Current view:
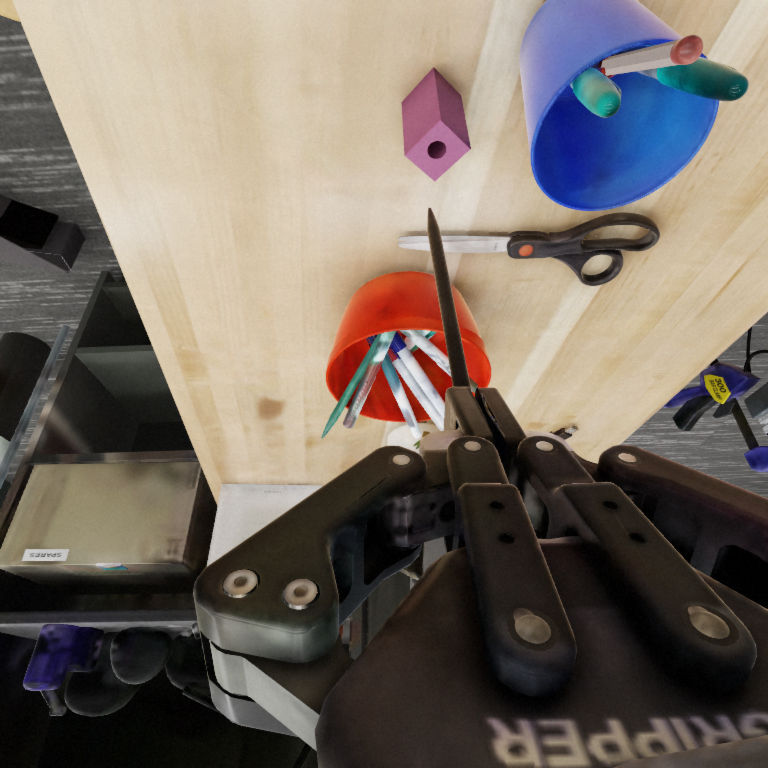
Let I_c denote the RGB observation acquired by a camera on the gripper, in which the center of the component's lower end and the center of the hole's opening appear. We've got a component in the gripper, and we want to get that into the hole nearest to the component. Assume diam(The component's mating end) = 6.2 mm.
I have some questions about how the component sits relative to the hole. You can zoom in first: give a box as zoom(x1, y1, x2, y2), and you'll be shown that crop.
zoom(330, 60, 500, 230)
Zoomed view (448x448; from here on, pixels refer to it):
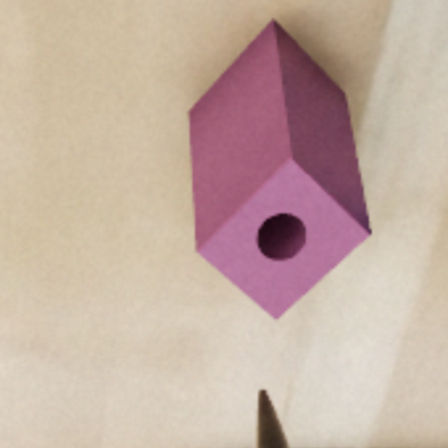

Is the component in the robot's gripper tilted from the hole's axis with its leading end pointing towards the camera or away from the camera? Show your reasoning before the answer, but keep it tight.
If it were straight, the component would be seen about 37° from end-on
It's seen about 30° from end-on
Its back end leans 37 - 30 = 7° towards the camera, so its leading end points away from the camera
Final answer: Away

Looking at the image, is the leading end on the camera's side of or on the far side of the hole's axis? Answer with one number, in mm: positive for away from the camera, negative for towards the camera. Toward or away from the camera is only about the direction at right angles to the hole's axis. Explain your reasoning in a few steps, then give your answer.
Leading end at [262, 392], hole at [281, 237]
Gap along the axis ≈ 42.8 mm
Pushed straight in, it lands at [250, 264]
Its miss has a component of 21.7 px away from the camera
Scale that way ≈ 4.37 px/mm
Offset = 21.7 / 4.37 = 5.0 mm
Final answer: 5.0

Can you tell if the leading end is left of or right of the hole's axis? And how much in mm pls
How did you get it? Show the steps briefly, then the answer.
Leading end at [262, 392], hole at [281, 237]
Gap along the axis ≈ 42.8 mm
Pushed straight in, it lands at [250, 264]
Its miss has a component of 33.8 px left
Scale that way ≈ 4.79 px/mm
Offset = 33.8 / 4.79 = 7.1 mm
Final answer: 7.1 mm left

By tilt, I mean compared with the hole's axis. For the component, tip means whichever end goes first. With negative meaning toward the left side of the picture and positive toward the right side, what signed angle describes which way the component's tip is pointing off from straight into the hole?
-3°

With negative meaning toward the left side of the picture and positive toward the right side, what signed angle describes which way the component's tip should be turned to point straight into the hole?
+3°

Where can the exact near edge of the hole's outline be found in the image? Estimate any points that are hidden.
[279, 213]

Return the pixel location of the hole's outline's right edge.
[306, 233]

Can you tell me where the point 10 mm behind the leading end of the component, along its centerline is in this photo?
[267, 419]

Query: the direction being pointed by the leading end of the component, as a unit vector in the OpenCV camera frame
[-0.03, -0.75, 0.66]

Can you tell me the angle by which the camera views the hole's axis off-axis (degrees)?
32
